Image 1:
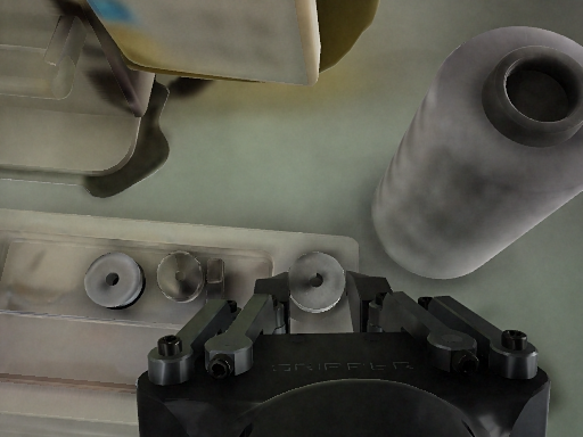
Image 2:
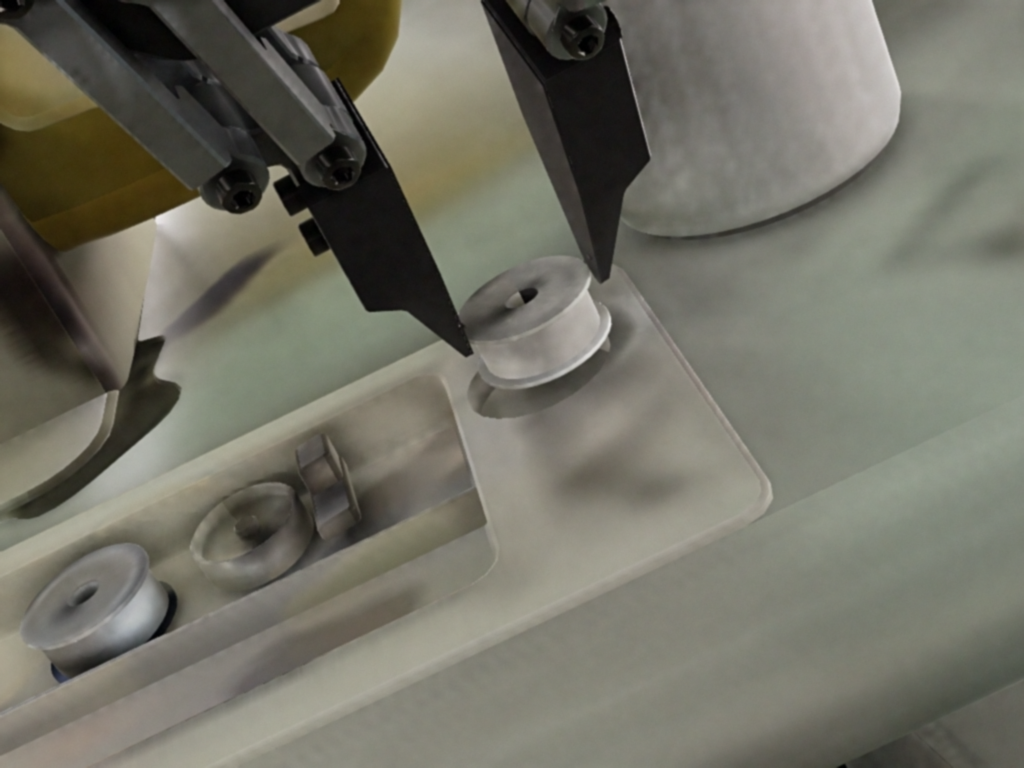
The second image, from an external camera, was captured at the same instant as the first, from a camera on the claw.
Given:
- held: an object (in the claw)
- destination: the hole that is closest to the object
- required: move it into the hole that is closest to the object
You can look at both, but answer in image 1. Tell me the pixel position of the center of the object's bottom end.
(315, 284)
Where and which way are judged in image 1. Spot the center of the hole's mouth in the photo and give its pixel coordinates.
(307, 292)
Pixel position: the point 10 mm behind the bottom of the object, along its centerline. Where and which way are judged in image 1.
(316, 280)
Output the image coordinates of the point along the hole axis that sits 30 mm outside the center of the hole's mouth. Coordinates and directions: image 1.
(310, 279)
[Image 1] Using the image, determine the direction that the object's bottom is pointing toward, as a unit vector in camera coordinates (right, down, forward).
[0.00, 0.30, 0.95]
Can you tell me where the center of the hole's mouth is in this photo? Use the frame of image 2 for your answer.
(537, 369)
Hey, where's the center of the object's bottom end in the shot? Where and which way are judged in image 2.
(545, 345)
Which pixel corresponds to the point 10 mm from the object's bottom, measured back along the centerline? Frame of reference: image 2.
(523, 300)
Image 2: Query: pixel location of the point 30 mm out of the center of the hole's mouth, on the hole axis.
(468, 227)
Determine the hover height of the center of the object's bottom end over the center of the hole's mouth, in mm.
1.8 mm
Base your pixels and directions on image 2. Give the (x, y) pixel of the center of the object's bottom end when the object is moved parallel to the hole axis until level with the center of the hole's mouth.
(548, 353)
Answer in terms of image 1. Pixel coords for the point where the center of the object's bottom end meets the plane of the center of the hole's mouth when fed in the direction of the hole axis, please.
(314, 285)
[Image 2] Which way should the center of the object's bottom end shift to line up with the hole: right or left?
left
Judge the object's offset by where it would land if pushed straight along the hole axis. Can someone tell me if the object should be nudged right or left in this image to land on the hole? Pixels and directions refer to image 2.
It should be nudged left.
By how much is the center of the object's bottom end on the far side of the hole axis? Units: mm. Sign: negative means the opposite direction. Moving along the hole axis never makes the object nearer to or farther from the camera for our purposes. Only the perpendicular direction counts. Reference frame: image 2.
3.6
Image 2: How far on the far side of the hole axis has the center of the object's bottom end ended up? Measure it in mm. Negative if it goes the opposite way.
3.6
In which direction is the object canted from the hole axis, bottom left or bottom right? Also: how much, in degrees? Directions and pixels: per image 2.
0°
